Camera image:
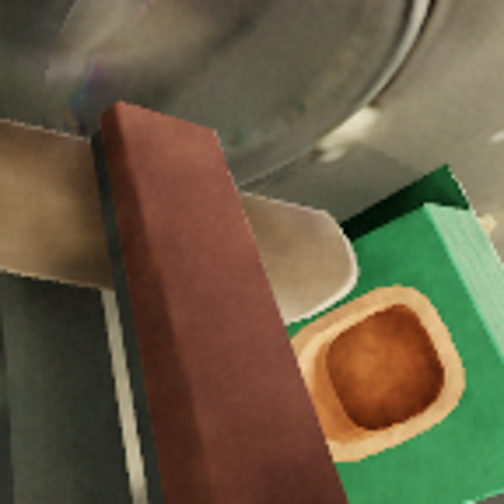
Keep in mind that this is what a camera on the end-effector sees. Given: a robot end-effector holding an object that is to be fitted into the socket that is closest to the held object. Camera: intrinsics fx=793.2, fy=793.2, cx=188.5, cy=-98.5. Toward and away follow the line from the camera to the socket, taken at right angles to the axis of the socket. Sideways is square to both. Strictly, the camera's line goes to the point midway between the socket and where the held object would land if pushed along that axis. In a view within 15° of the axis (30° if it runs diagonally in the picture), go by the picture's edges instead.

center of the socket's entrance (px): x=367, y=372
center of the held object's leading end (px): x=321, y=277
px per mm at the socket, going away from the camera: 5.0
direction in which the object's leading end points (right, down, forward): [0.72, 0.42, 0.55]
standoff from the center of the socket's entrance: 0.0079 m
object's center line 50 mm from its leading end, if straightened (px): x=185, y=283
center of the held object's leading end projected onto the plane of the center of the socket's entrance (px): x=337, y=276
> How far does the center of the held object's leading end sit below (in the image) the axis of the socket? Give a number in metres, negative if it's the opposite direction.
-0.0169
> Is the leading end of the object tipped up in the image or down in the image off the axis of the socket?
down
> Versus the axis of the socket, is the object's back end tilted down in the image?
no
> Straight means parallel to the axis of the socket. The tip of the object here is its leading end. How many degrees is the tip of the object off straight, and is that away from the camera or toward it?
14°, toward the camera
